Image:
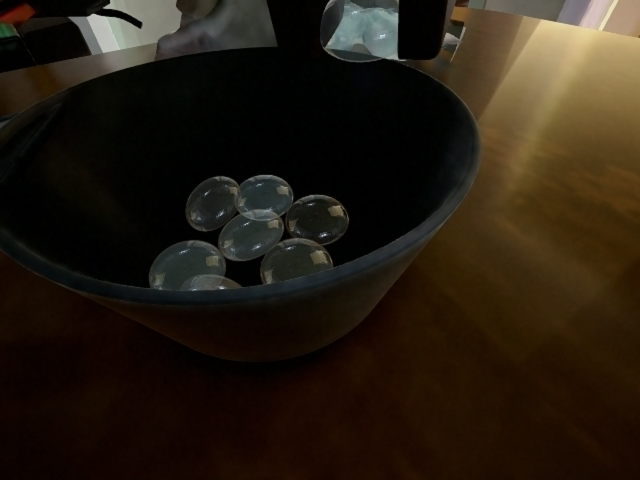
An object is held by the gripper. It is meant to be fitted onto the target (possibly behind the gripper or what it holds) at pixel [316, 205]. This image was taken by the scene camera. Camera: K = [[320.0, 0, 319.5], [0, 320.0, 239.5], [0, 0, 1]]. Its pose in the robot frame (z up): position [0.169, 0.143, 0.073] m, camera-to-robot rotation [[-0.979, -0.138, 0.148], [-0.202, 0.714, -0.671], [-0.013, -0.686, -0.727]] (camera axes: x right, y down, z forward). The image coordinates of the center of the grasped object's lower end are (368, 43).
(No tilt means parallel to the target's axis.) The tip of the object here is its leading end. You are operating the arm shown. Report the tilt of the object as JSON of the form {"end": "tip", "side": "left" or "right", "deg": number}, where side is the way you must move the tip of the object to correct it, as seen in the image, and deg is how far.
{"end": "tip", "side": "left", "deg": 8}

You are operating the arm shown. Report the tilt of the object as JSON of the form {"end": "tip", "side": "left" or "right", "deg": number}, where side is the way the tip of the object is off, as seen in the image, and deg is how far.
{"end": "tip", "side": "right", "deg": 8}

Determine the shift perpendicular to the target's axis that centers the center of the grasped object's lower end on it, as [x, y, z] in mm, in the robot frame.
[10.7, 3.0, 0.0]

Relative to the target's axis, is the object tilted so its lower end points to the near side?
No

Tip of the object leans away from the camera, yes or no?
Yes

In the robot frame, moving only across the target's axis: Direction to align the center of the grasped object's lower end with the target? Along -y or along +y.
+y

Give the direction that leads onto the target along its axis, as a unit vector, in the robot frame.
[0.00, 0.00, -1.00]

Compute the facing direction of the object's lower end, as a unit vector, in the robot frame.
[-0.11, -0.18, -0.98]

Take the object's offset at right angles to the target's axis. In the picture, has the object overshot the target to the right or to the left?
It has overshot to the right.

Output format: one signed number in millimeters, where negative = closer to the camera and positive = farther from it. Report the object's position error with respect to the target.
1

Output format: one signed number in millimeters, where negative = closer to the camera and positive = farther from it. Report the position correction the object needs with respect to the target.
-1
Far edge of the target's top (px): (317, 192)
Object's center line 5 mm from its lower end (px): (367, 14)
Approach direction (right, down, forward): [0.01, 0.69, 0.73]
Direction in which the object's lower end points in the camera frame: [0.16, 0.56, 0.82]
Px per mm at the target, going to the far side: 2.3
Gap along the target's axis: 41 mm
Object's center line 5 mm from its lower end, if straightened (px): (370, 12)
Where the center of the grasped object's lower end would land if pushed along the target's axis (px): (354, 203)
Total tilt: 12 degrees
